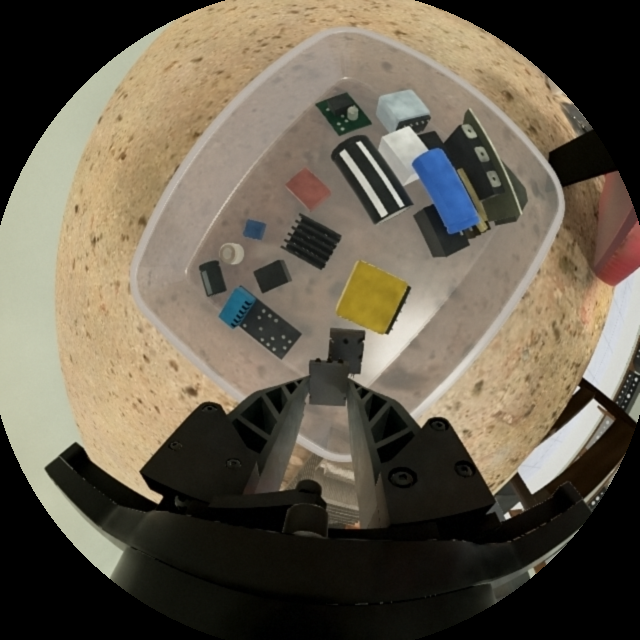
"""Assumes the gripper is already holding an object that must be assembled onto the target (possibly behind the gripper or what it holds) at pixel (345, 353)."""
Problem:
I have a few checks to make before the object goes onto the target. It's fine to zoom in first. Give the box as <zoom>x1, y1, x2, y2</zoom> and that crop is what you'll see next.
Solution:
<zoom>270, 300, 410, 440</zoom>
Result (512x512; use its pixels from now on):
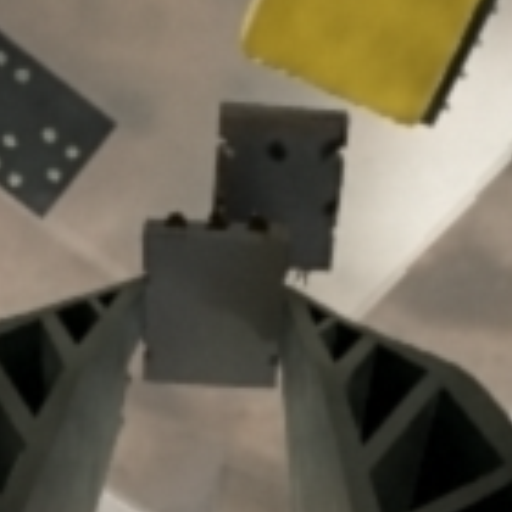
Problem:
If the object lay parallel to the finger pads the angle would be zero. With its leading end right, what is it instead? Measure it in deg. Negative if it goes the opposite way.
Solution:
-0.1
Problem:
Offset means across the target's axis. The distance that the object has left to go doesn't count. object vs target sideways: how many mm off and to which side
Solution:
8.1 mm, left
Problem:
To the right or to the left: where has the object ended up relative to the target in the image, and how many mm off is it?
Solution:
To the left, 8.1 mm
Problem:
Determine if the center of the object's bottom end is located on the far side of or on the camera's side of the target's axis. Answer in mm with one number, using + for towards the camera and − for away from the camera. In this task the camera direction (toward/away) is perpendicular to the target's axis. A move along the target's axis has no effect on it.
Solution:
-11.4
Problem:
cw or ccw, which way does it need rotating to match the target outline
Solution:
cw
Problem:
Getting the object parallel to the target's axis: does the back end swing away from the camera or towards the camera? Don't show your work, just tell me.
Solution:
towards
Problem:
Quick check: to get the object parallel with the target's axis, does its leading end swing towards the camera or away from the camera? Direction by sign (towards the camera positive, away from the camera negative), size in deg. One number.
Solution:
-4.9
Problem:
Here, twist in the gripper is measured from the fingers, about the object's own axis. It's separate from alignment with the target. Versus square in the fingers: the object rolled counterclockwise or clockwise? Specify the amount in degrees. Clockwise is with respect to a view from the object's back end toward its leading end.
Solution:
1.1° counterclockwise
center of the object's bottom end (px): (214, 297)
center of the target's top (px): (277, 194)
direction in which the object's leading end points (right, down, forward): [0.09, -0.32, 0.94]
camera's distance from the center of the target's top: 12.9 cm
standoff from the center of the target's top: 13.1 mm
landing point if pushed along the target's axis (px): (220, 257)
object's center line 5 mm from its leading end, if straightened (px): (212, 315)
